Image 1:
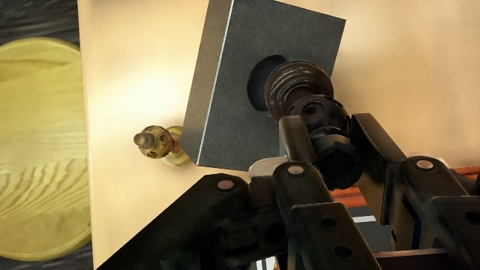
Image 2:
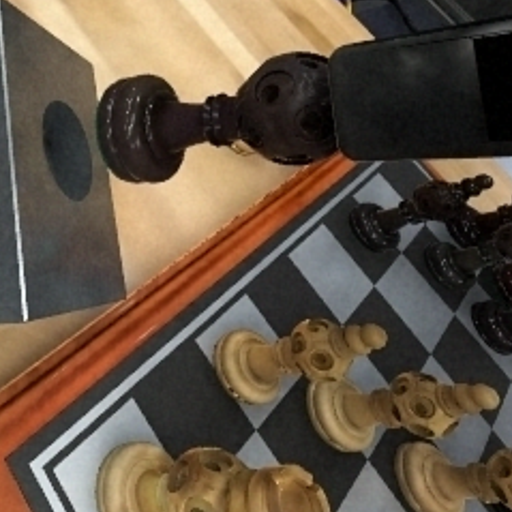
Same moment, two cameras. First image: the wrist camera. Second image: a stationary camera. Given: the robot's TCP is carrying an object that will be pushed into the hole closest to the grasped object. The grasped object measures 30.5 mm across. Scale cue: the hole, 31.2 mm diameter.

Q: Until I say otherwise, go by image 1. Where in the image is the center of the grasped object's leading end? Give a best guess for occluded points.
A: (296, 90)
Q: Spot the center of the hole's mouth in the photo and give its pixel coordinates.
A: (276, 86)
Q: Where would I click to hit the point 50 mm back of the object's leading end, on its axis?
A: (319, 133)
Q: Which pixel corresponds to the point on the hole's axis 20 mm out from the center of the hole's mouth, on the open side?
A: (294, 94)
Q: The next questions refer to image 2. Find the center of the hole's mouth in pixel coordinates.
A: (69, 149)
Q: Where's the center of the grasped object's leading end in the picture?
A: (127, 131)
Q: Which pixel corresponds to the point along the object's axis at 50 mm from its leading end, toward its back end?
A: (315, 107)
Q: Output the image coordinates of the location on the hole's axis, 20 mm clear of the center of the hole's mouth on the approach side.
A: (131, 134)
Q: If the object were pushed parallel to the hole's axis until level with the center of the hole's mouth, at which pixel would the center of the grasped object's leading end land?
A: (70, 145)
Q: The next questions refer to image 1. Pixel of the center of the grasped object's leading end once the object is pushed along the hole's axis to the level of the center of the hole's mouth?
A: (279, 83)
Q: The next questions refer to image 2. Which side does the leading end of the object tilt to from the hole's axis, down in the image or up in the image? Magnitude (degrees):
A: Up, 6 degrees
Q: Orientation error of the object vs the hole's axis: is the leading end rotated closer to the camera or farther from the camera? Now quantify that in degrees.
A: Farther, 17 degrees
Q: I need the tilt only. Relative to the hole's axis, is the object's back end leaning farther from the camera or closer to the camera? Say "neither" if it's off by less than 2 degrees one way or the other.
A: Closer
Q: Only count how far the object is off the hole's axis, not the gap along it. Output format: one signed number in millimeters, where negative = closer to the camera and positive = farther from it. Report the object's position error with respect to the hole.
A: 2
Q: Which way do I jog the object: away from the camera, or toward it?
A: toward
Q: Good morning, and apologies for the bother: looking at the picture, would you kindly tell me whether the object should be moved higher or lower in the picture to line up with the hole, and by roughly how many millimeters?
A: Lower, by 1 mm
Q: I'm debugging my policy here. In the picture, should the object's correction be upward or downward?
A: Downward
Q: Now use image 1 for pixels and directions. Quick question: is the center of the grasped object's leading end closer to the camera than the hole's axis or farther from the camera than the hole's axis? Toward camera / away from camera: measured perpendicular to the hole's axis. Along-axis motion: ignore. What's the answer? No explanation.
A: Farther
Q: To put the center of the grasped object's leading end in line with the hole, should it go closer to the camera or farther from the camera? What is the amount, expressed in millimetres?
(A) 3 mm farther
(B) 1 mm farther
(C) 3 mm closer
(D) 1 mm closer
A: D
